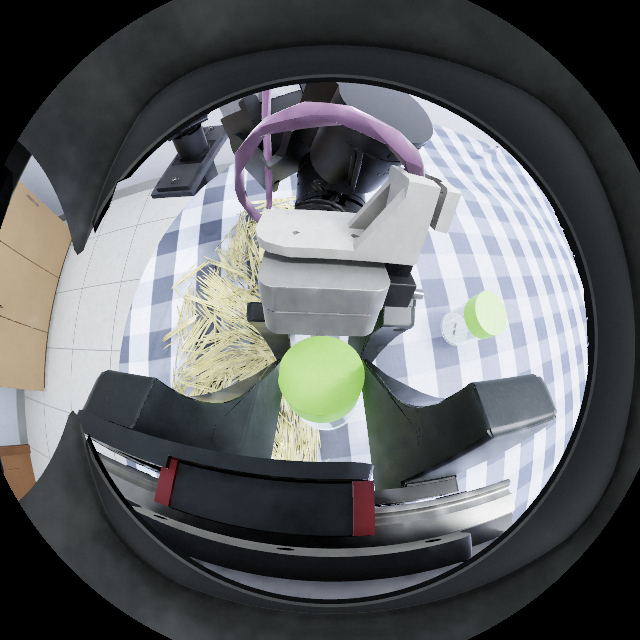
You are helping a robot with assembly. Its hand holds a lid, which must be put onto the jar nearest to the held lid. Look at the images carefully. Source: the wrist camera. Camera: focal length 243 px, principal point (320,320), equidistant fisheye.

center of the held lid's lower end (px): (322,385)
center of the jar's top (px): (327,398)
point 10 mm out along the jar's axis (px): (328,399)
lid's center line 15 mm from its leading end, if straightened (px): (323,386)
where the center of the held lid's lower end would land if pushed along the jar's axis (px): (320,385)
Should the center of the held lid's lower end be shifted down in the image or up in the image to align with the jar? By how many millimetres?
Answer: 8.7 mm down
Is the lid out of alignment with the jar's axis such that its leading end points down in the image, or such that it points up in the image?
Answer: down
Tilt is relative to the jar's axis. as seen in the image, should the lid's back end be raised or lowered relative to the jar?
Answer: it should be lowered.
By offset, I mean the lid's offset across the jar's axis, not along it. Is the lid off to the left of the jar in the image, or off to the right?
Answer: It's off to the left.
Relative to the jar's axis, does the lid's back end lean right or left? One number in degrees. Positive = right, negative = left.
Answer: -6
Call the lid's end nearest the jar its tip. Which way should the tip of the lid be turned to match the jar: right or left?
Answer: Left
